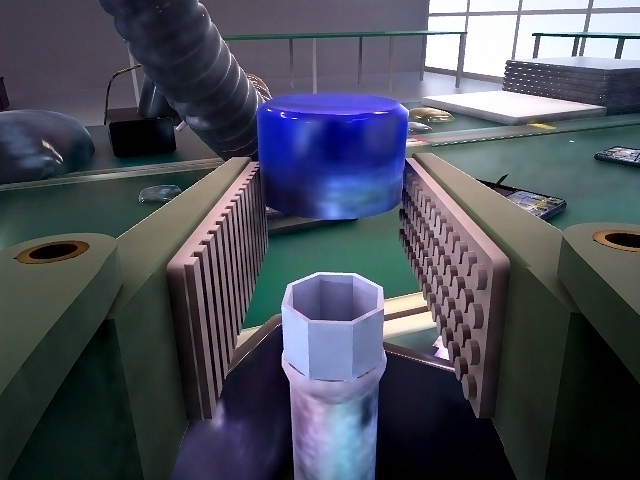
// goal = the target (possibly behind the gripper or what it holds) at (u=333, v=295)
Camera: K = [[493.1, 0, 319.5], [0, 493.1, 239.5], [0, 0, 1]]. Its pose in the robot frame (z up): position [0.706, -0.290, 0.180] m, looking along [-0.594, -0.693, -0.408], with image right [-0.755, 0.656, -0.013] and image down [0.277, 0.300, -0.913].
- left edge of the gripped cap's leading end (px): x=260, y=192
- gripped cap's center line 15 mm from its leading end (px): x=331, y=132
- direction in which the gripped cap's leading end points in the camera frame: [0.00, 0.91, 0.41]
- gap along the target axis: 29.8 mm
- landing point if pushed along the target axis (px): x=331, y=299
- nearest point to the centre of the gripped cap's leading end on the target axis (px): x=333, y=191
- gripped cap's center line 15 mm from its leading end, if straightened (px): x=330, y=132

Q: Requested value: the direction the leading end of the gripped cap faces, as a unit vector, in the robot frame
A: [0.01, -0.01, -1.00]

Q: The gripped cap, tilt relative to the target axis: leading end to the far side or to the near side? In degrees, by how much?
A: 0°

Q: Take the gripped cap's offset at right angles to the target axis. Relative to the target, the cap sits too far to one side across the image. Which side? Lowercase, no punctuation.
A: left

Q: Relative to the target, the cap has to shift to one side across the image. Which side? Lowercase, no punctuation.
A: right

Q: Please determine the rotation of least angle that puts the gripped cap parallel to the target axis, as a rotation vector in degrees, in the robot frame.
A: [1, 1, 0]

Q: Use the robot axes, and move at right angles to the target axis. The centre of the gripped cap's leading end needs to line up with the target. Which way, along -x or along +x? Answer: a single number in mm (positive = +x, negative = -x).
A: -1.7

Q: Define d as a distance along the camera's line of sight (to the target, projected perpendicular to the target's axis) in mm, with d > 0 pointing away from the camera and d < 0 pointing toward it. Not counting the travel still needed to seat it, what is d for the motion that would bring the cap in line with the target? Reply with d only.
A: 1.8

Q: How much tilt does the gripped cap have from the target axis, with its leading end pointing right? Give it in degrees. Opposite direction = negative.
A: -1
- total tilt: 1°
